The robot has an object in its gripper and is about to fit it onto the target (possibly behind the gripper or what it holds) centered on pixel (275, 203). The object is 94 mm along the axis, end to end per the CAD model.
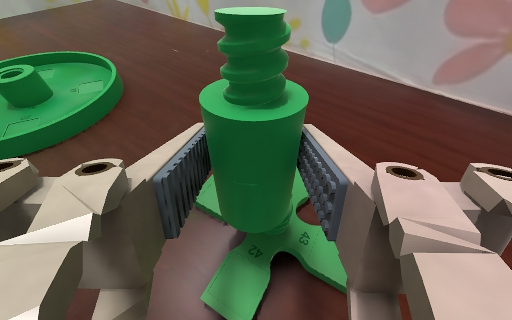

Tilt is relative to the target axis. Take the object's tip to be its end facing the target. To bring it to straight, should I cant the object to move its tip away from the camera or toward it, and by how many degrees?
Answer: Tip away from the camera, 8°

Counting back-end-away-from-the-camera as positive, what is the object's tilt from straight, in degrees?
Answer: 8 degrees

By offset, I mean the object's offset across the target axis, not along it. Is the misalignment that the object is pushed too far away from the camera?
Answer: No

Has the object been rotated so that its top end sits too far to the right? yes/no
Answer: no

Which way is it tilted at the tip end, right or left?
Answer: right

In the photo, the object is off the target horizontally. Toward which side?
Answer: The left side

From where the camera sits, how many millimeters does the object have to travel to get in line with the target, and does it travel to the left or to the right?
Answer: 13.4 mm, to the right
